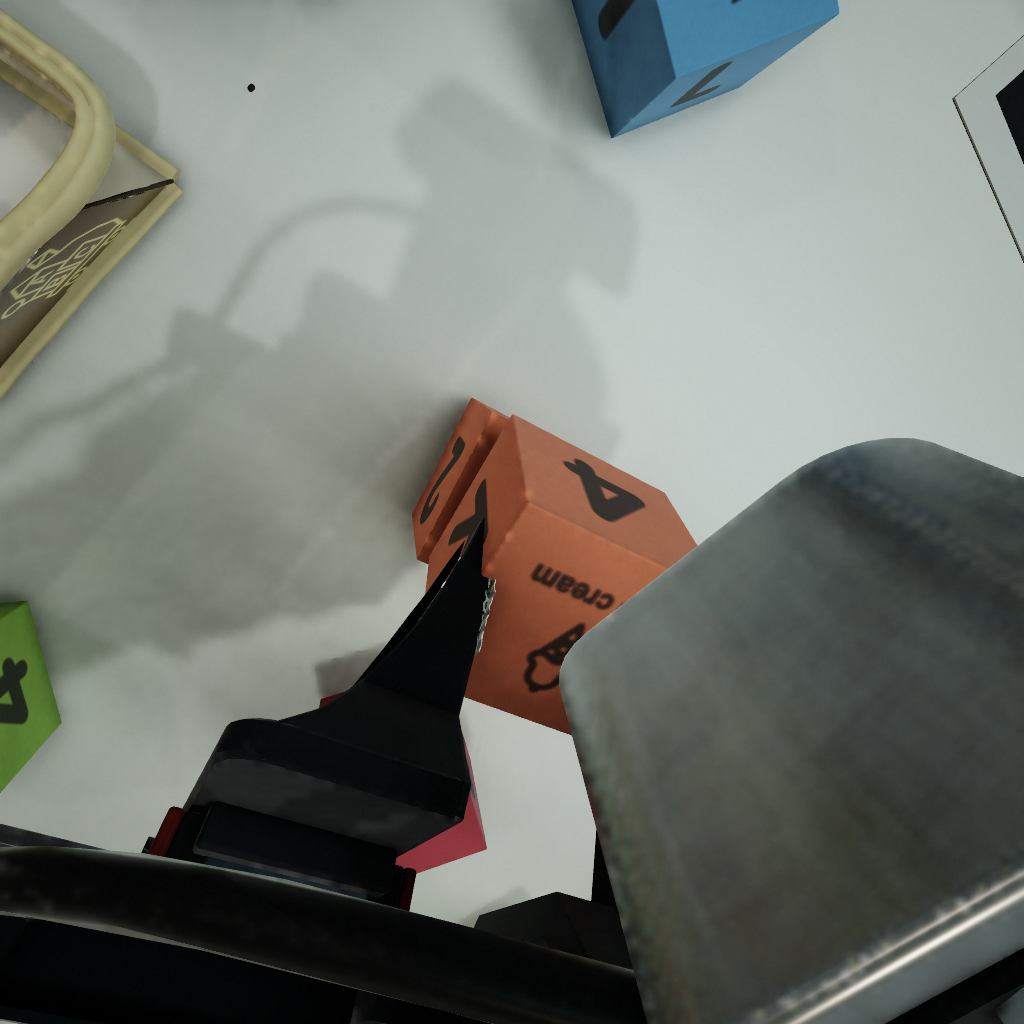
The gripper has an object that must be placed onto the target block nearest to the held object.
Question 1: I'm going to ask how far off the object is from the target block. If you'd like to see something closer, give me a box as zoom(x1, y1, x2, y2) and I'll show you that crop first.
zoom(370, 260, 760, 650)
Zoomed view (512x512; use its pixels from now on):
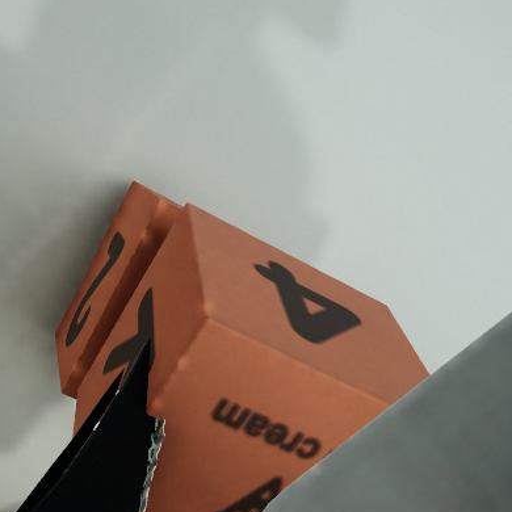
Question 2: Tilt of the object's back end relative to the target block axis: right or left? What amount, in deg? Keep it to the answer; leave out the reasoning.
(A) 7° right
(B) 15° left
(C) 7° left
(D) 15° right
C
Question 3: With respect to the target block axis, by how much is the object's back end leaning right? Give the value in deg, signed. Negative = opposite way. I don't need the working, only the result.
-7
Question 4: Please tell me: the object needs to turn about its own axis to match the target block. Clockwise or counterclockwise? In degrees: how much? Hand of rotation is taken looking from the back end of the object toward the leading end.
0°
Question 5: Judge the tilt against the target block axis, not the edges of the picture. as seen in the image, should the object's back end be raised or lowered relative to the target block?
it should be raised.
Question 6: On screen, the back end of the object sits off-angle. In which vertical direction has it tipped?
Down
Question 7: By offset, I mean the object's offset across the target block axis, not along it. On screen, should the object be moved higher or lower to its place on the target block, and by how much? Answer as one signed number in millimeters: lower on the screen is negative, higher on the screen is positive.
-2 mm
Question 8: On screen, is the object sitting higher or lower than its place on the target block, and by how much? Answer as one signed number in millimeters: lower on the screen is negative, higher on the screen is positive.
+2 mm
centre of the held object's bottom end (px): (230, 348)
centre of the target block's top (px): (205, 343)
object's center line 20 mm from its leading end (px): (240, 399)
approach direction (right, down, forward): [-0.19, -0.27, 0.95]
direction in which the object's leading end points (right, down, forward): [-0.06, -0.48, 0.87]
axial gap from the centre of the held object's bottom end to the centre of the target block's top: 12 mm
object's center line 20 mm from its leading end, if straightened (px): (255, 377)
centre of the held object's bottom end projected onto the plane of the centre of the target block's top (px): (217, 333)
